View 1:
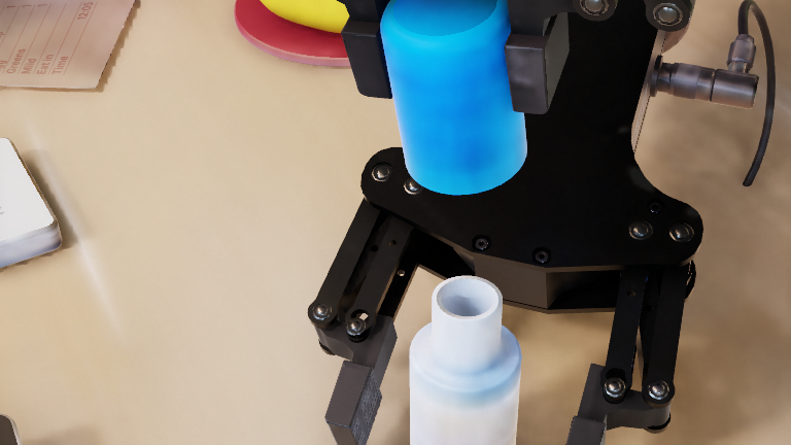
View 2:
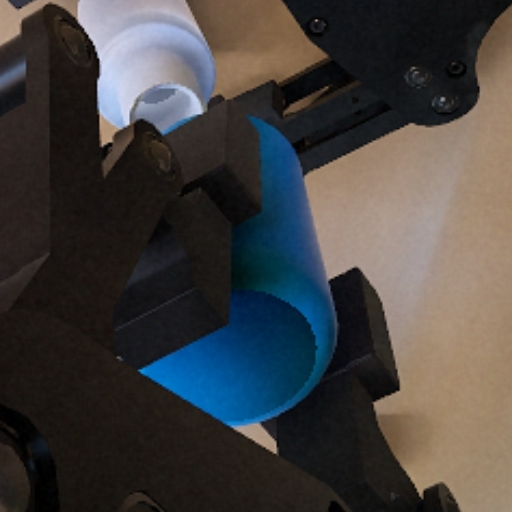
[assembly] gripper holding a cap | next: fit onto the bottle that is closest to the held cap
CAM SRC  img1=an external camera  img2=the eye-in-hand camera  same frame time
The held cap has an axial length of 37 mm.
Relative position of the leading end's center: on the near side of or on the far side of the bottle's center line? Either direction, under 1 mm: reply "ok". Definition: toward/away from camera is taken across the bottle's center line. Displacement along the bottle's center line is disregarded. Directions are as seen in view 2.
Near side

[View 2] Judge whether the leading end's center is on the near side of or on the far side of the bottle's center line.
Near side

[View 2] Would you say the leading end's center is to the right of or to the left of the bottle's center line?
Right

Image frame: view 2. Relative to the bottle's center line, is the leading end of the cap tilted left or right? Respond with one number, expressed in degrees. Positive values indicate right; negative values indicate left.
9

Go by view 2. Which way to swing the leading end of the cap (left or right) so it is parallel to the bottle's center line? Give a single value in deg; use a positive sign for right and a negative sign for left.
-9

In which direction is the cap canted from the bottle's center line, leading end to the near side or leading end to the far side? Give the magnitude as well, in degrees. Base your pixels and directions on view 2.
3° to the far side

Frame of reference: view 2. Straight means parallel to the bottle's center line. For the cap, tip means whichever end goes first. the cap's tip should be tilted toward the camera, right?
yes
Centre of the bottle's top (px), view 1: [467, 298]
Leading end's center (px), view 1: [465, 153]
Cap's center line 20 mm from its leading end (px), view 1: [455, 77]
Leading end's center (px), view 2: [219, 186]
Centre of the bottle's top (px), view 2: [166, 116]
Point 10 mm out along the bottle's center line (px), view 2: [174, 140]
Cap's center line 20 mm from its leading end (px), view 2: [224, 265]
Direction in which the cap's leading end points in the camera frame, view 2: [-0.14, -0.42, 0.90]
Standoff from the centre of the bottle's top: 35.7 mm
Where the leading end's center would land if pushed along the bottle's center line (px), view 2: [181, 88]
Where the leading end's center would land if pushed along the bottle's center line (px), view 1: [462, 280]
